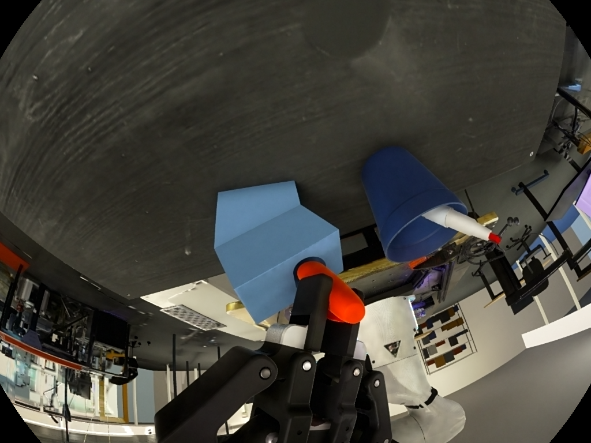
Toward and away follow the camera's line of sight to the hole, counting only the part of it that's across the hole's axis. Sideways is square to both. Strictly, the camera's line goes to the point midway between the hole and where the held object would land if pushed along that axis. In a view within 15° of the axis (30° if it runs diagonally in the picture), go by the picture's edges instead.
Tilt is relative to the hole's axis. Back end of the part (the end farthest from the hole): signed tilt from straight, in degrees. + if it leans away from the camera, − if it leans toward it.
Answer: -19.0°
